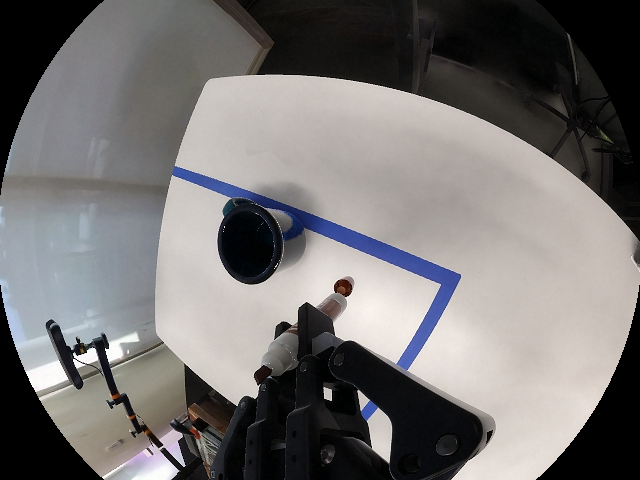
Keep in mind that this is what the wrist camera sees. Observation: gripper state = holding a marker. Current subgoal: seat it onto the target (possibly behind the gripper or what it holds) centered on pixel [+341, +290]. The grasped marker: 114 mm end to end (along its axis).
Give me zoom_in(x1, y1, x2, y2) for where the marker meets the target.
zoom_in(290, 240, 390, 340)
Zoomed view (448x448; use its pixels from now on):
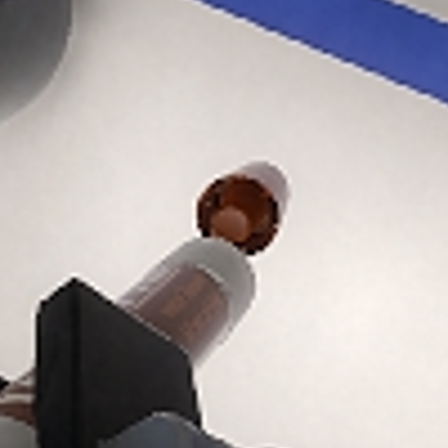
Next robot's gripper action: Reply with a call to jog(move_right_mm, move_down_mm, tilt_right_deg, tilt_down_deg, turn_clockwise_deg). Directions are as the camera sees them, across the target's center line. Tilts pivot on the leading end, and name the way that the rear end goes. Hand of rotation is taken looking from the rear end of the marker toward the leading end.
jog(-2.1, -4.0, 2, 2, 0)
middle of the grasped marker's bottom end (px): x=210, y=282
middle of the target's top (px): x=231, y=224
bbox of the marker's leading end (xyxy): [165, 236, 256, 326]
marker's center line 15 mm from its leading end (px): x=185, y=307
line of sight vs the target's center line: 21 deg
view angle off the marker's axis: 24 deg
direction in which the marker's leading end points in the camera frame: [0.35, -0.03, 0.93]
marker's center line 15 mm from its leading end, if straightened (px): x=188, y=309
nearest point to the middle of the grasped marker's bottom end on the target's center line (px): x=199, y=261
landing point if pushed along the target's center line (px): x=240, y=242
